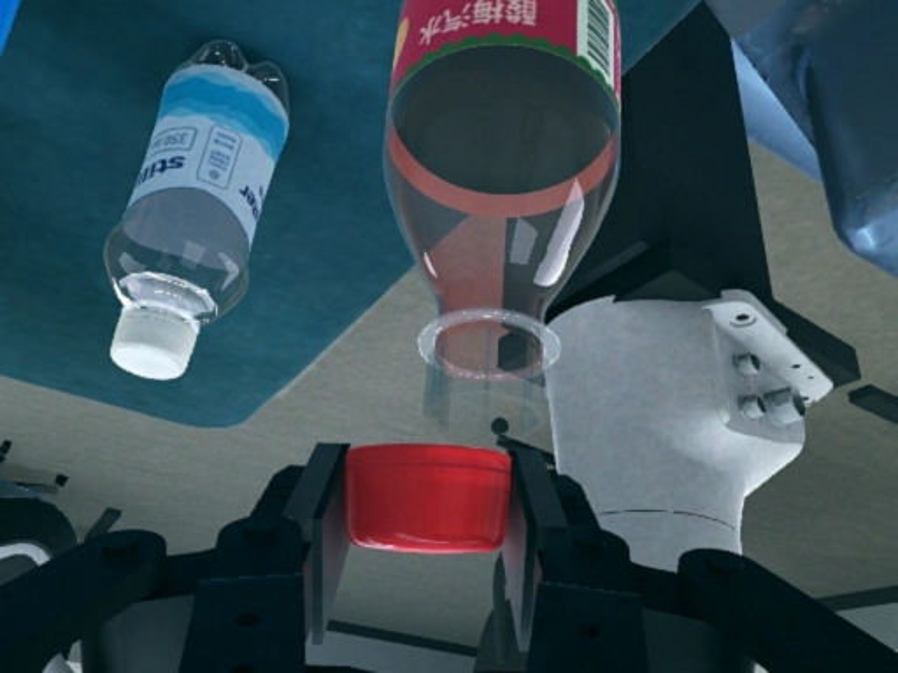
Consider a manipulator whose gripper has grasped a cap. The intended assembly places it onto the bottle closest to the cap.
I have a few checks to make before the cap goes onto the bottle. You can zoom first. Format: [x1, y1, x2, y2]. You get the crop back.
[180, 283, 570, 673]
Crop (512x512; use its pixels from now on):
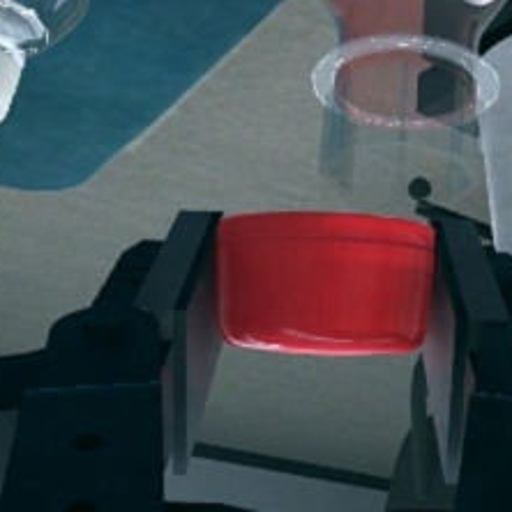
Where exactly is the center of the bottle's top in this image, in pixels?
[400, 178]
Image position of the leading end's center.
[326, 225]
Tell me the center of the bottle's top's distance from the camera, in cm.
16.5 cm
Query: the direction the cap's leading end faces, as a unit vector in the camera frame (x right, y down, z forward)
[0.03, -0.96, 0.27]
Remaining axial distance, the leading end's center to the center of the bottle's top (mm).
12.7 mm
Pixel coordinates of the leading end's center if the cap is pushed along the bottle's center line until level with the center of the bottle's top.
[334, 148]
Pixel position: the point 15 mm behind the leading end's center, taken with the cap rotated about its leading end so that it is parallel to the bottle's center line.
[316, 325]
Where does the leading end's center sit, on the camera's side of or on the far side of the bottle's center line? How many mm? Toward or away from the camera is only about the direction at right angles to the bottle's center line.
camera's side, 8.7 mm
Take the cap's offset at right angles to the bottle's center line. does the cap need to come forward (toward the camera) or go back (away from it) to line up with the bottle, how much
back, 8.7 mm
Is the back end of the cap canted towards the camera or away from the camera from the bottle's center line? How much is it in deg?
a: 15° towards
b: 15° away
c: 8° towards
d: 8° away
b
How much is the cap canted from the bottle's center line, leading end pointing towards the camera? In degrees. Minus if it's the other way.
15
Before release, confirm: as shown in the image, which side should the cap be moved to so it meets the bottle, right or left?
Right
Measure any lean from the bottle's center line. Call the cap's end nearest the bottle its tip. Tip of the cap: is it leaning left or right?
Left.
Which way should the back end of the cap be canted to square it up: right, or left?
It should be canted left.
